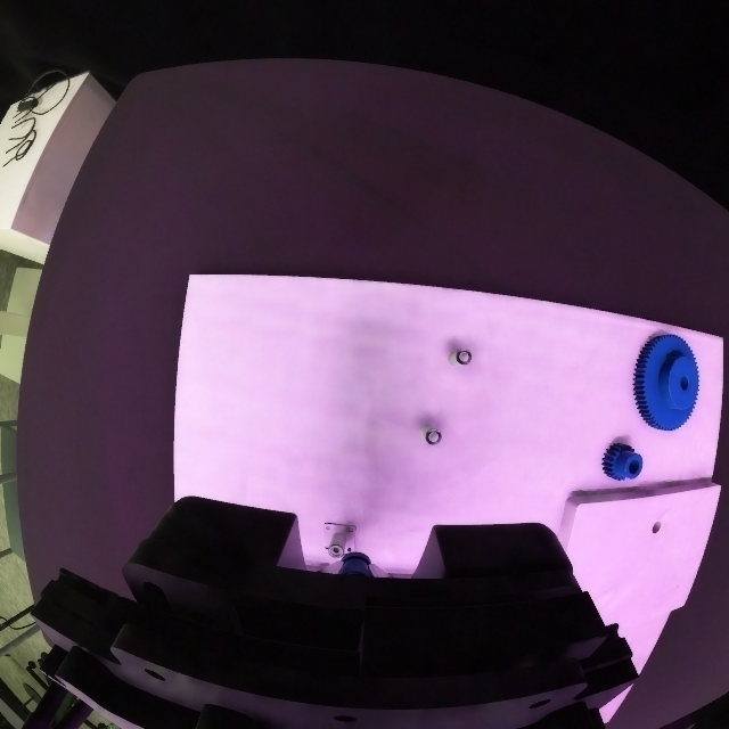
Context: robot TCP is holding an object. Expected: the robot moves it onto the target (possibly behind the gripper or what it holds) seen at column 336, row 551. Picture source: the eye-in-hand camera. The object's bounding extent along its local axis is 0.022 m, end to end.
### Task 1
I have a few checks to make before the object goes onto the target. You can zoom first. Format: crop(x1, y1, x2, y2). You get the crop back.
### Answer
crop(290, 490, 410, 610)
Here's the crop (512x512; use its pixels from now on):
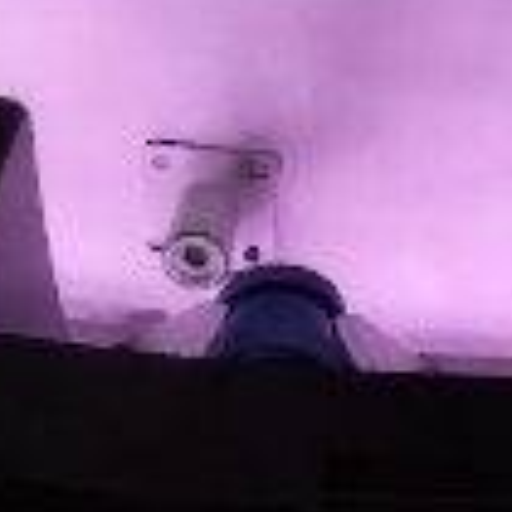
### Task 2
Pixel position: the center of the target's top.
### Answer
(195, 262)
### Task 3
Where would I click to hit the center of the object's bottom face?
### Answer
(280, 310)
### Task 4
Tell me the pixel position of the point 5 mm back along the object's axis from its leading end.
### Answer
(278, 338)
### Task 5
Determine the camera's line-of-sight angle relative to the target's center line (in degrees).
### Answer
29
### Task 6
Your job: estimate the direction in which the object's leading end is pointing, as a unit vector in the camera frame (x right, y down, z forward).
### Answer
[0.02, -0.10, 1.00]
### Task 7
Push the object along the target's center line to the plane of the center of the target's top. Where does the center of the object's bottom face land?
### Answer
(287, 244)
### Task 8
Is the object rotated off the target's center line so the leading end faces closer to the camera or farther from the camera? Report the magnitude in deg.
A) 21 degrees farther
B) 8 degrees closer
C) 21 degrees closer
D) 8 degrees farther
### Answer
B
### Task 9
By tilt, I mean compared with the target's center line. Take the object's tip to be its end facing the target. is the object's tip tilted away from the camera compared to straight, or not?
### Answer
no
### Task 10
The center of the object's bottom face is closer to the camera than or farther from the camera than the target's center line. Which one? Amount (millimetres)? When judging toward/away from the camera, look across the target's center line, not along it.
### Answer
4.6 mm closer
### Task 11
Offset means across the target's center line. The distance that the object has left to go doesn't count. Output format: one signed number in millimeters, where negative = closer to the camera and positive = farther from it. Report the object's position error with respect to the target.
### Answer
-4.6
